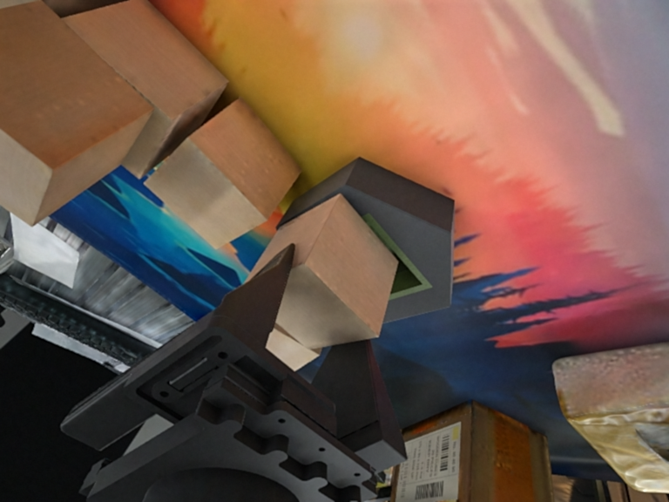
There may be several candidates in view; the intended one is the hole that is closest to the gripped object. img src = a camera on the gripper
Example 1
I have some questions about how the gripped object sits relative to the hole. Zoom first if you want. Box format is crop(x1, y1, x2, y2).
crop(190, 40, 520, 370)
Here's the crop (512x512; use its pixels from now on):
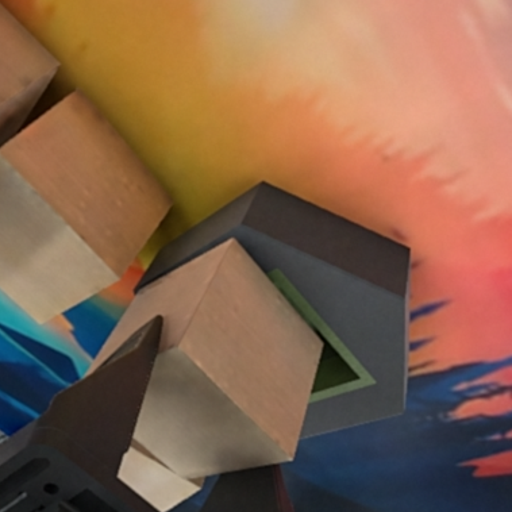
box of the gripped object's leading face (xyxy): [139, 236, 323, 376]

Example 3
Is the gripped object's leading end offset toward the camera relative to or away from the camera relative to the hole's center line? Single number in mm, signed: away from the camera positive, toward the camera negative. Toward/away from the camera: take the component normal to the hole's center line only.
-16

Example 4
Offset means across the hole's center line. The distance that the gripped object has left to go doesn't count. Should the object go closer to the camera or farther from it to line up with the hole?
Farther
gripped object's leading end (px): [229, 315]
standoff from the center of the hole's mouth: 2 mm
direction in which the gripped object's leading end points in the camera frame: [0.31, -0.68, 0.67]

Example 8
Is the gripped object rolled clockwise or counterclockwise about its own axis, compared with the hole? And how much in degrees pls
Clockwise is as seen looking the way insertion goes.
clockwise, 1.4 deg
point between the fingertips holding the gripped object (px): [207, 383]
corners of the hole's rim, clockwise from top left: [180, 328], [276, 281], [361, 378], [262, 409]
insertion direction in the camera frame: [0.30, -0.67, 0.68]
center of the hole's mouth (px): [268, 353]

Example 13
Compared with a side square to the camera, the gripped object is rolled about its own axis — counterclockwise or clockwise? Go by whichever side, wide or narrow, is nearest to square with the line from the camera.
clockwise
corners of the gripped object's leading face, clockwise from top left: [139, 289], [233, 236], [323, 343], [225, 376]
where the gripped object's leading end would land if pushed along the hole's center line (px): [230, 312]
